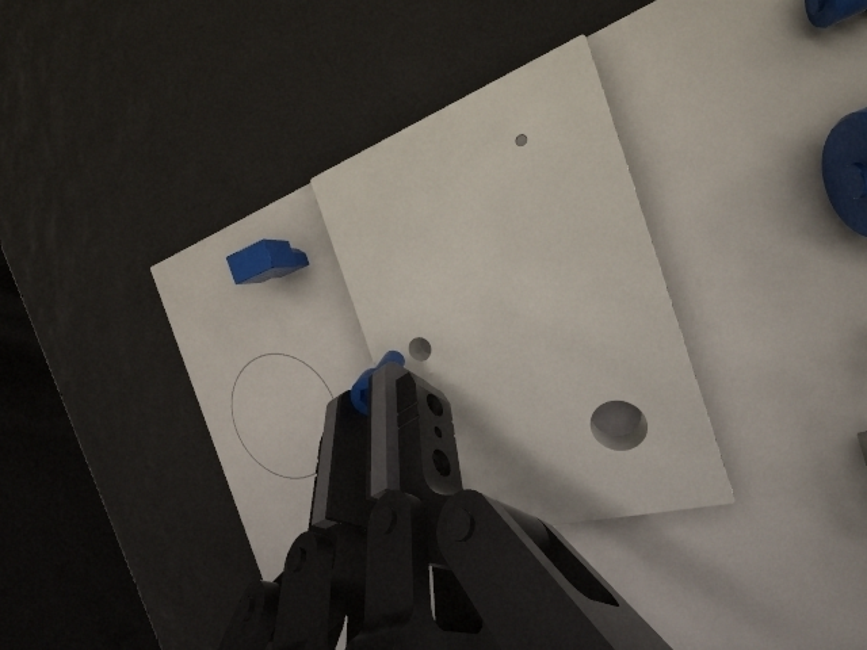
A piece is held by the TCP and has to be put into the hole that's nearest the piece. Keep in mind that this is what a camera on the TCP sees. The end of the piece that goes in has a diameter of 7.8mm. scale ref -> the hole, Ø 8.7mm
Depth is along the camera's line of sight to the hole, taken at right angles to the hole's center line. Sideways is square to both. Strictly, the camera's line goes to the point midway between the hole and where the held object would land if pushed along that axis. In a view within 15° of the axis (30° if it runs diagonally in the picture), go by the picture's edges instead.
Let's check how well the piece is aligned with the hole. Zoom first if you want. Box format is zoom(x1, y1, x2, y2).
zoom(330, 280, 470, 420)
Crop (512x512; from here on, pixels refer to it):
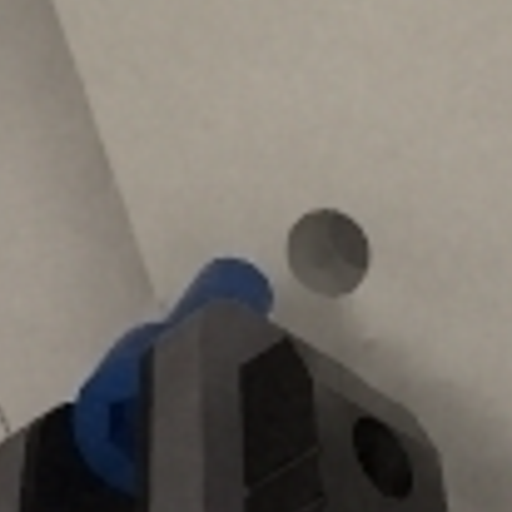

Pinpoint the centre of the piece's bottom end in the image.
(234, 293)

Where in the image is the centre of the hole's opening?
(326, 254)

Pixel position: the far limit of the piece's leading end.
(201, 311)

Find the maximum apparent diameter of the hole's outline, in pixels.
87

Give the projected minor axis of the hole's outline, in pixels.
79

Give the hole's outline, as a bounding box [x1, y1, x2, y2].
[286, 211, 368, 296]

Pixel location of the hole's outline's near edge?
(362, 234)

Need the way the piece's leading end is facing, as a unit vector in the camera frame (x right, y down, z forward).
[0.17, -0.33, 0.93]

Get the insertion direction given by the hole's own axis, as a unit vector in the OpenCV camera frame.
[0.33, -0.14, 0.93]

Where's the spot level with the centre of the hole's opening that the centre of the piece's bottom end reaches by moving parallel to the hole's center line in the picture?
(284, 266)

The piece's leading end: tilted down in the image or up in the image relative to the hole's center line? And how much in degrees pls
Unclear from this view: somewhere between 34° up and 4° down. A closer look or another angle would help.

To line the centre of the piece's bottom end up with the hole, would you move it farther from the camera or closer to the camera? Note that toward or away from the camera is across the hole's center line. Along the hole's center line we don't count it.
Closer

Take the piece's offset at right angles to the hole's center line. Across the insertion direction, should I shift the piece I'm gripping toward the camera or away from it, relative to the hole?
I should shift it toward the camera.

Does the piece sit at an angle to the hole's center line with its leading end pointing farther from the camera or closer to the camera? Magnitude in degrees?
Unclear from this view: somewhere between 14° closer and 24° farther. A closer look or another angle would help.
